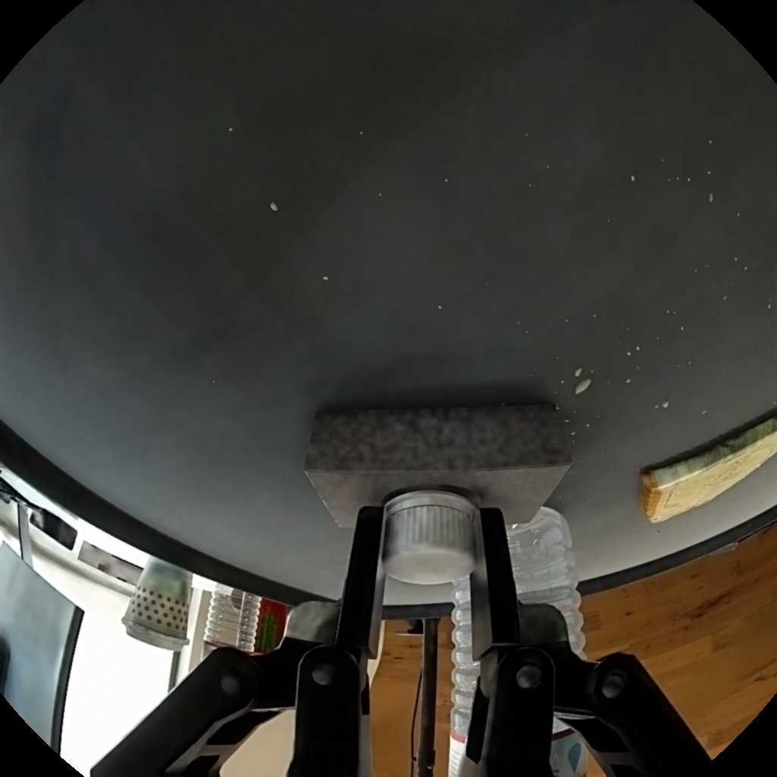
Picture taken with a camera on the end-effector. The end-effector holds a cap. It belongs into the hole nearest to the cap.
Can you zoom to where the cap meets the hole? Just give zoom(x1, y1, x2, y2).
zoom(330, 420, 520, 610)
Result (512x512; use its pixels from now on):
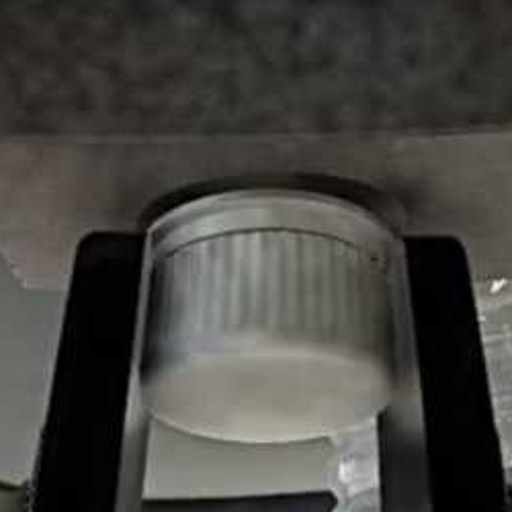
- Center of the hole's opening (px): (271, 231)
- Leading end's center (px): (266, 259)
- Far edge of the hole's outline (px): (271, 276)
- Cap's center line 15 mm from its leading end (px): (265, 388)
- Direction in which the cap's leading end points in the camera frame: [0.08, -0.60, 0.80]
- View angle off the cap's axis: 59 degrees
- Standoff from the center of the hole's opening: 3.0 mm
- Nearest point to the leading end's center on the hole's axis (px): (271, 257)
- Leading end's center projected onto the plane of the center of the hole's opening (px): (266, 233)
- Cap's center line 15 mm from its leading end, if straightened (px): (267, 396)
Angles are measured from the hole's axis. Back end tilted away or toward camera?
toward
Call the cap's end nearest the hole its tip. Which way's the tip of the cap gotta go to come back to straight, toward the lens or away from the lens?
Toward
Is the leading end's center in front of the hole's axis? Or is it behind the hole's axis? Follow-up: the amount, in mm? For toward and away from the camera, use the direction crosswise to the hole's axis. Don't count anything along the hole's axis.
Behind, 0.6 mm
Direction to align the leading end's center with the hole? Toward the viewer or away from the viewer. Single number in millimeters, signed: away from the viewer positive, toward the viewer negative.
-0.6
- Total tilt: 11 degrees
